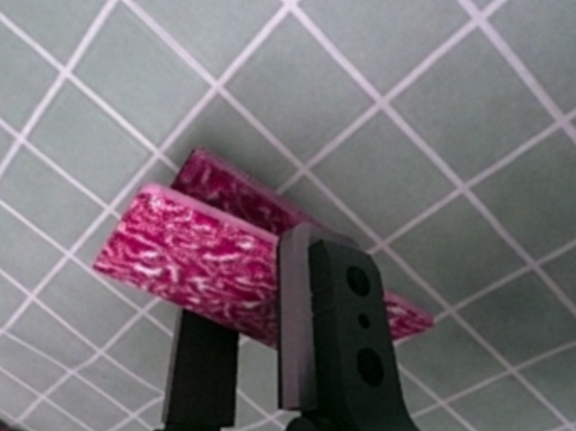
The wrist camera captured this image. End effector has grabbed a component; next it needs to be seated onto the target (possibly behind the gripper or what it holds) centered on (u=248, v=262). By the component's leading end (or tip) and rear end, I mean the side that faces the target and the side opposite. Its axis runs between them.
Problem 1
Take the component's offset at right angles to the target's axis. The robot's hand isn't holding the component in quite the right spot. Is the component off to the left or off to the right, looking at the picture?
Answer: It's off to the right.

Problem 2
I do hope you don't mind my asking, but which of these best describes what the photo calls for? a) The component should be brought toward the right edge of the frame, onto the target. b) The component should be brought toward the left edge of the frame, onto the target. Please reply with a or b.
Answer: b

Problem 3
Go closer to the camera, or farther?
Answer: Farther.

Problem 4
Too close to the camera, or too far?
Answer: Too close.

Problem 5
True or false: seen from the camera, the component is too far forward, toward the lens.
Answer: True

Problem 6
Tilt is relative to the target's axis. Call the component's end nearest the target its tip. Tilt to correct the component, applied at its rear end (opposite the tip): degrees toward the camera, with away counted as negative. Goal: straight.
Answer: 24°

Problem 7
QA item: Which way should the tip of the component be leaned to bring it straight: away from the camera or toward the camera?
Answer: The tip should be leaned 24° away from the camera.
